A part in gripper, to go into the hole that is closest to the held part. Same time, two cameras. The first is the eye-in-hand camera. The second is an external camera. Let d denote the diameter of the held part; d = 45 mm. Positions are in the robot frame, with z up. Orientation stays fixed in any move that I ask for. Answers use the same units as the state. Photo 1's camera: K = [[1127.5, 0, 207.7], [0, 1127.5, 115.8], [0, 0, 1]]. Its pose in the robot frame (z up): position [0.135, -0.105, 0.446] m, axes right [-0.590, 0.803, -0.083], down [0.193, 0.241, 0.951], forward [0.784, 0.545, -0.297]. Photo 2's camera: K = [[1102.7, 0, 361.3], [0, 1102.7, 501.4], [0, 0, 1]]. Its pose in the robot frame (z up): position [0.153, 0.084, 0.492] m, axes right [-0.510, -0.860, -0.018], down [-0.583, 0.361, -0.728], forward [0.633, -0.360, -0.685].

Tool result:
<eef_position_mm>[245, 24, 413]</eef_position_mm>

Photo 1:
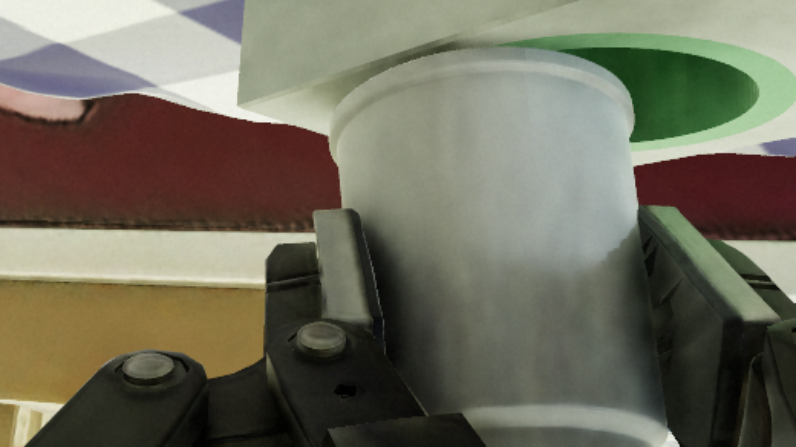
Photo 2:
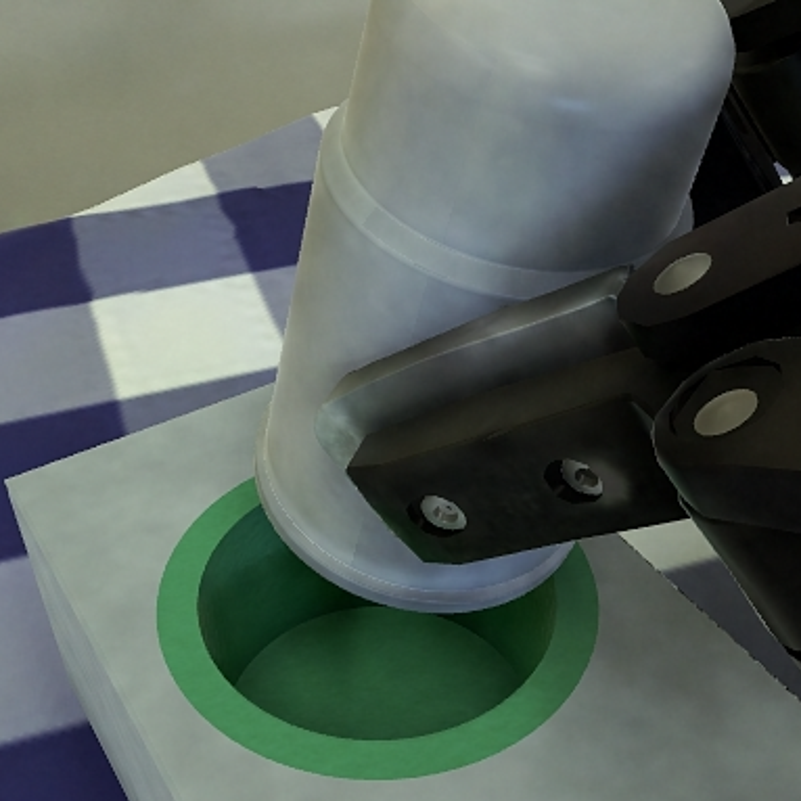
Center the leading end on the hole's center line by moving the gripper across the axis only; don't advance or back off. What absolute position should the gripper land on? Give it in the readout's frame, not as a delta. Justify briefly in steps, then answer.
Now at [245, 24, 413]
Move by [-11, 14, 0]
x: 245 - 11 = 234
y: 24 + 14 = 38
z: 413 + 0 = 413
Answer: [234, 38, 413]
